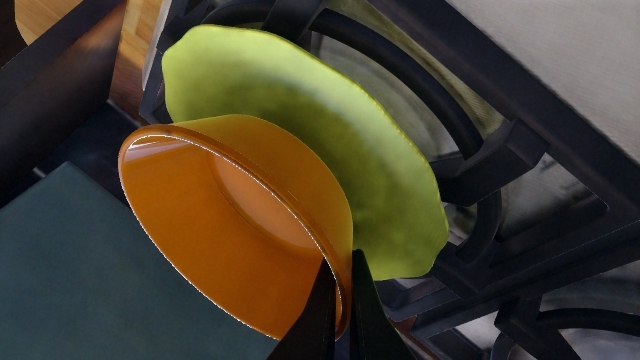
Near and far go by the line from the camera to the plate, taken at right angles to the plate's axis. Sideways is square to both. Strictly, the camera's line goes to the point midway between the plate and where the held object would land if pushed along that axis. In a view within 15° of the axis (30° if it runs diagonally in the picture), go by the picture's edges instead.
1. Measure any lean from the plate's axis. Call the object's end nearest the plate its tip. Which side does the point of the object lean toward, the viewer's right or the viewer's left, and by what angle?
The viewer's right, 2°

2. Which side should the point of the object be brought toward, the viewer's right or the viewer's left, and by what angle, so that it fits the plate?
The viewer's left, 2°

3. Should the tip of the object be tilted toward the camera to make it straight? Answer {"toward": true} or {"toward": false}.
{"toward": true}

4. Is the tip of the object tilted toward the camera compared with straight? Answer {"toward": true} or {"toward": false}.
{"toward": false}

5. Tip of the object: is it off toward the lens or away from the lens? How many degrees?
Away from the lens, 3°

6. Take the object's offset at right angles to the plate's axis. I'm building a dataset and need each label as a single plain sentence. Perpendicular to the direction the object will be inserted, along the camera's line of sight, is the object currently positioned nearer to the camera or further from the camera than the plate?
It is positioned further from the camera.

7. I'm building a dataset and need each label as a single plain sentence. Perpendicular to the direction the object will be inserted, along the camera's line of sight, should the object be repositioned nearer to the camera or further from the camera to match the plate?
It should be repositioned nearer to the camera.
